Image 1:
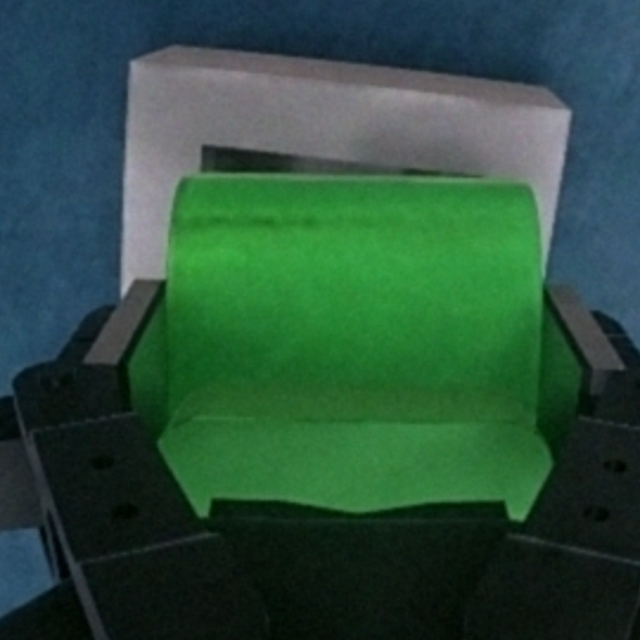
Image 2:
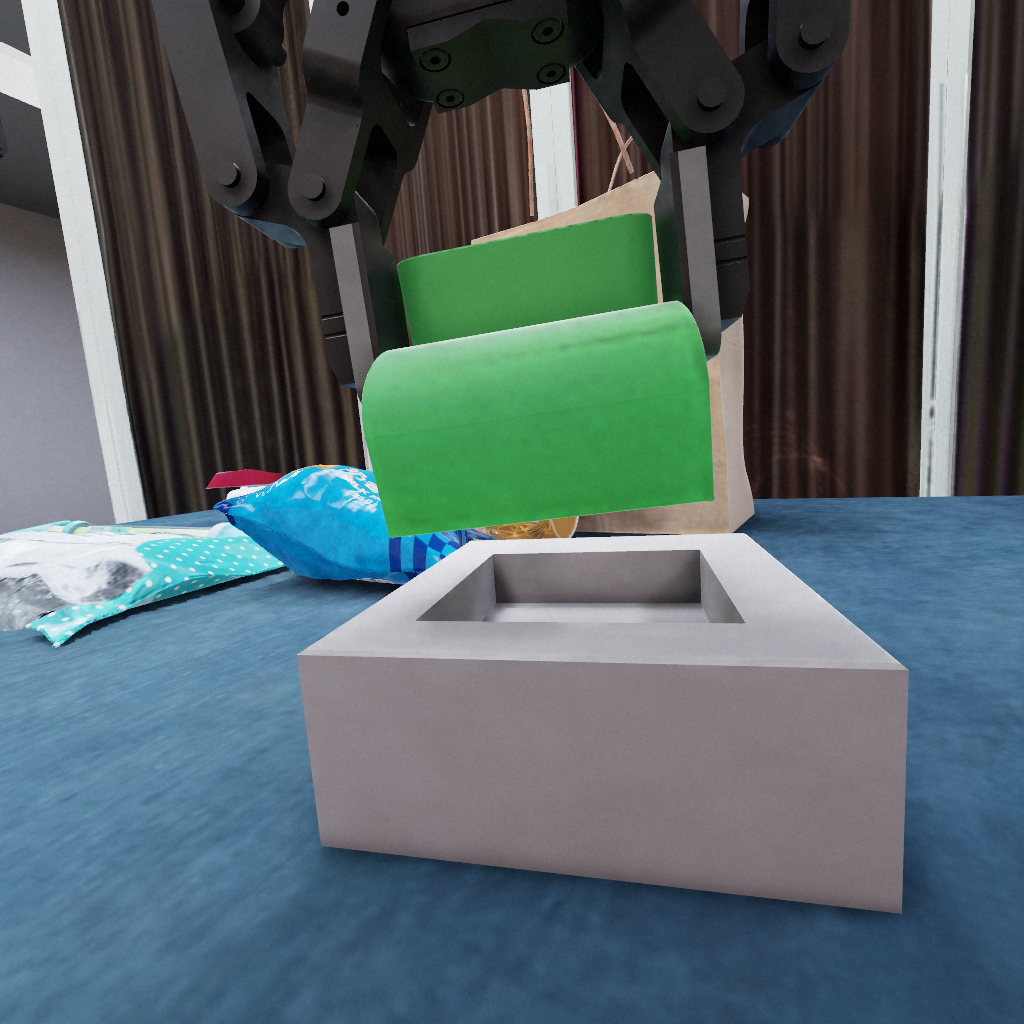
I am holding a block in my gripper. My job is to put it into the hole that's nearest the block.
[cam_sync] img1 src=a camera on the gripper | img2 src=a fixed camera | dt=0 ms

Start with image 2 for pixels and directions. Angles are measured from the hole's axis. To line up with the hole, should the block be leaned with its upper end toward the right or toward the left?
Its upper end should be leaned toward the right.
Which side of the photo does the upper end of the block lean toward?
The left.
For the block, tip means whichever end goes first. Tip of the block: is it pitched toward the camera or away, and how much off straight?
Away, 11°
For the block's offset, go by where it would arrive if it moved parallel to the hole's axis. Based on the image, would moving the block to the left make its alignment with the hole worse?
Yes
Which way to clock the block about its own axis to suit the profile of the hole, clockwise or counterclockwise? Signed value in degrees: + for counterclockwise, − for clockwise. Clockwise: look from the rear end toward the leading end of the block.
-5
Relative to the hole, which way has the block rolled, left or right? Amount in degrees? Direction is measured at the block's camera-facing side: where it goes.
right, 5°
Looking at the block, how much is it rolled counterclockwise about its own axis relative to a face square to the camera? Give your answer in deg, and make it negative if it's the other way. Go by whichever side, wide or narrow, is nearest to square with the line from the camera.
-4
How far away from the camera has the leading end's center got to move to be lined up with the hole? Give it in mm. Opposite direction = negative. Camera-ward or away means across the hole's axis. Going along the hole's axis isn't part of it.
3.2
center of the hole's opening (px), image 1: (330, 296)
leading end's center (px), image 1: (351, 328)
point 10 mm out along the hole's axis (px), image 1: (326, 312)
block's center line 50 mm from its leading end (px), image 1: (354, 401)
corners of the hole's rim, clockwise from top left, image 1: (201, 144), (489, 177), (448, 431), (189, 399)
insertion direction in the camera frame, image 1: [0.05, -0.27, 0.96]
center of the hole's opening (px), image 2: (582, 578)
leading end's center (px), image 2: (550, 478)
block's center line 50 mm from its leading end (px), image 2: (519, 258)
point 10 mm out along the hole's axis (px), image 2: (580, 540)
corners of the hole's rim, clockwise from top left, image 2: (414, 621), (492, 554), (699, 549), (745, 623)
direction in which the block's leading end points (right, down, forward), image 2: [0.16, 0.94, 0.30]
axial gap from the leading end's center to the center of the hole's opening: 26.4 mm
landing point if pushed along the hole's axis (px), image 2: (556, 583)
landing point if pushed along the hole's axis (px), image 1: (358, 283)
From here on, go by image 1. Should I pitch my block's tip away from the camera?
No.
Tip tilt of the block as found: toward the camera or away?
As found, the tip is tilted 11° away from the camera.
